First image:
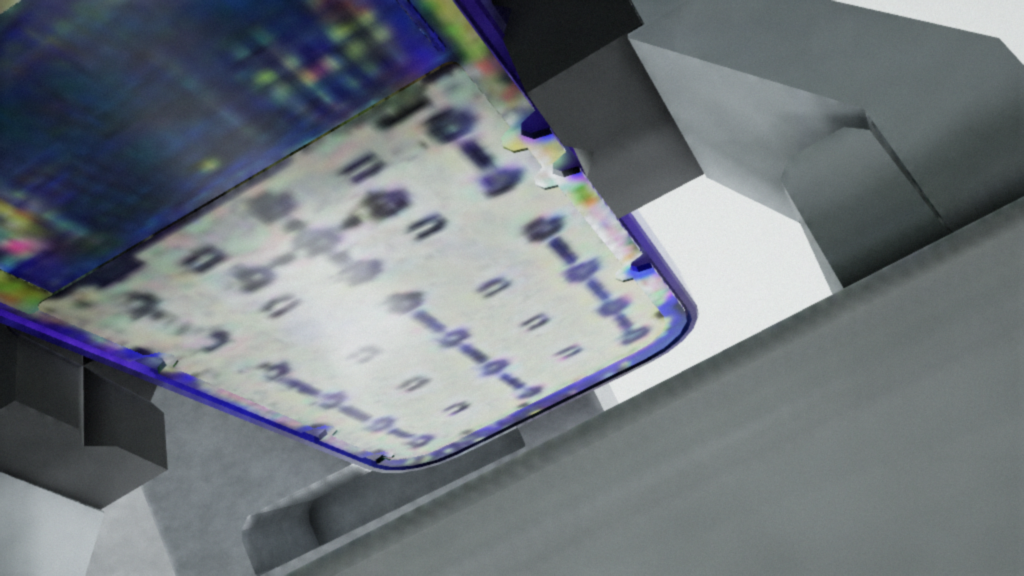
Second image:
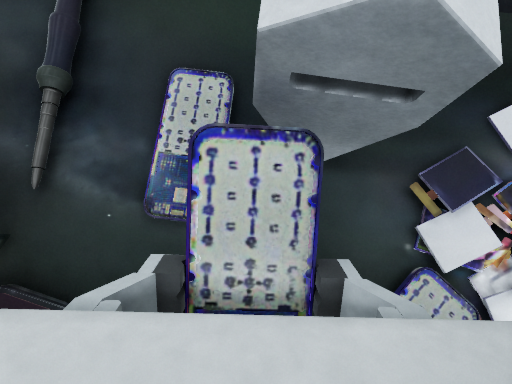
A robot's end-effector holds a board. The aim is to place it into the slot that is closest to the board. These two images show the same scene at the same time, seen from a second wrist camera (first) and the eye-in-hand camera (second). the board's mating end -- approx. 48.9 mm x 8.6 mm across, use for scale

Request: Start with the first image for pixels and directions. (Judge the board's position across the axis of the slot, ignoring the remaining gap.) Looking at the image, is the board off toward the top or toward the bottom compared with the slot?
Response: It's off toward the top of the image.
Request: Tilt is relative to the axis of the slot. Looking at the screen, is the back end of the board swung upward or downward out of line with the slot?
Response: upward
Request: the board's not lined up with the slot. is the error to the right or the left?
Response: to the right
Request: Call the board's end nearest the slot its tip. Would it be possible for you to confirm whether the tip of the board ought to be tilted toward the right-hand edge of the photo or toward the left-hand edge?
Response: It ought to be tilted toward the left-hand edge.
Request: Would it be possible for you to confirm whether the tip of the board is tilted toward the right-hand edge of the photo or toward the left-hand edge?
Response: It is tilted toward the right-hand edge.
